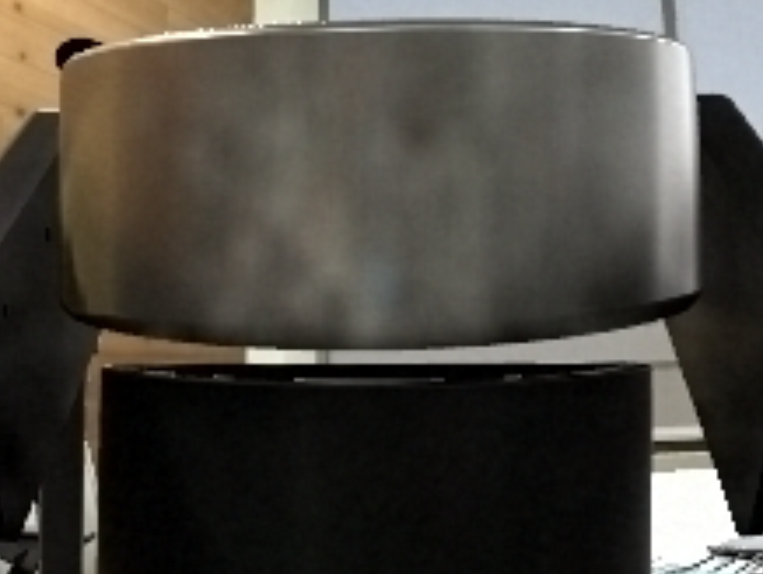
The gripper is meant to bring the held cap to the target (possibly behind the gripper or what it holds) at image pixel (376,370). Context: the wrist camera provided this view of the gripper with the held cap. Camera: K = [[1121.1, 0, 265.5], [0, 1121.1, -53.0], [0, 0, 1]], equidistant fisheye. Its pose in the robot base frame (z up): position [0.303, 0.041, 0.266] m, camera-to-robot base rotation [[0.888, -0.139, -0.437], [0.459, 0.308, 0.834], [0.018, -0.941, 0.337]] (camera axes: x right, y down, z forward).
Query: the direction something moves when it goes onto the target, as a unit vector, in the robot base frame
[0.00, 0.00, -1.00]
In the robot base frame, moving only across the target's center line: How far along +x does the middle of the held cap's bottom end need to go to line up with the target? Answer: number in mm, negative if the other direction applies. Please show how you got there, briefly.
Move right ≈ -0.4 mm, along [0.93, 0.37, 0.00]
Move farther from the camera ≈ 0.6 mm, along [-0.37, 0.93, 0.00]
x: -0.4 × 0.93 + 0.6 × -0.37 = -0.6 mm
=> -0.6
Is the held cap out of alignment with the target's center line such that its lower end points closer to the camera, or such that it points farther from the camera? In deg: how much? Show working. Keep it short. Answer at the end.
Lower end at (381, 313)
20 mm back along its center line: (378, 90)
If it were straight, that would be at (380, 94)
The difference has a component of 5.3 px closer to the camera
At about 2.34 px/mm, that's 5.3 / 2.34 = 2.3 mm
Its top leans asin(2.3 / 20) = 7° that way, so its lower end points farther from the camera
=> Farther, 7°
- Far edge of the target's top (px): (377, 363)
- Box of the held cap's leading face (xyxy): [61, 289, 702, 354]
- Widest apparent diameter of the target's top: 550 px
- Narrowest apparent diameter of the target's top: 24 px
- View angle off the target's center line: 88°
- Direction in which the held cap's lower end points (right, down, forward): [0.00, 0.97, -0.23]
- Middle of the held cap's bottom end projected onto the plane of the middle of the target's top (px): (380, 371)
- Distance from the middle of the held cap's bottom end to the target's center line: 0.7 mm
